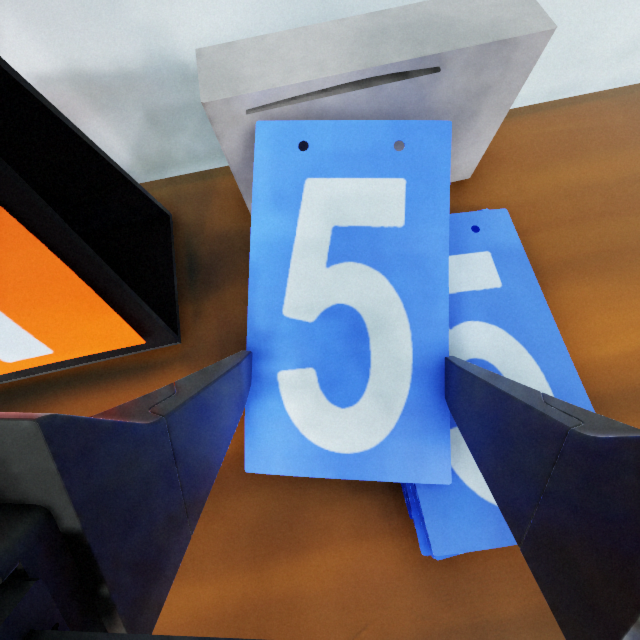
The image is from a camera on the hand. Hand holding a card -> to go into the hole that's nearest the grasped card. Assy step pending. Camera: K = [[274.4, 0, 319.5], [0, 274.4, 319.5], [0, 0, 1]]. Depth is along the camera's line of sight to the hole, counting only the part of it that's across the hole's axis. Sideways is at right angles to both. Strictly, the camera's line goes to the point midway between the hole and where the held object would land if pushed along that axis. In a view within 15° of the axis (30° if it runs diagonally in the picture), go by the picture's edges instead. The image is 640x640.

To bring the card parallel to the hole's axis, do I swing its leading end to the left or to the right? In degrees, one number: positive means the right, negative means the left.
-18
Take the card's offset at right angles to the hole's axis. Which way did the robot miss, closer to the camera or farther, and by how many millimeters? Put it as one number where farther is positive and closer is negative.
+3 mm
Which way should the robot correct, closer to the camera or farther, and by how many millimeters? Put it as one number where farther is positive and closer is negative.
-3 mm
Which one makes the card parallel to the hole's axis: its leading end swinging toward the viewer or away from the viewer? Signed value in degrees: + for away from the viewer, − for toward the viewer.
+9
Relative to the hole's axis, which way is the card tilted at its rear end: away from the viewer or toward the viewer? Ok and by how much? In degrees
9° away
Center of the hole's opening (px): (343, 88)
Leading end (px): (351, 118)
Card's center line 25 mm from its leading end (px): (350, 179)
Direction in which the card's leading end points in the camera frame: [0.02, -1.00, 0.05]
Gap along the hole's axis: 13 mm
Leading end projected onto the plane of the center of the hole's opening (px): (343, 96)
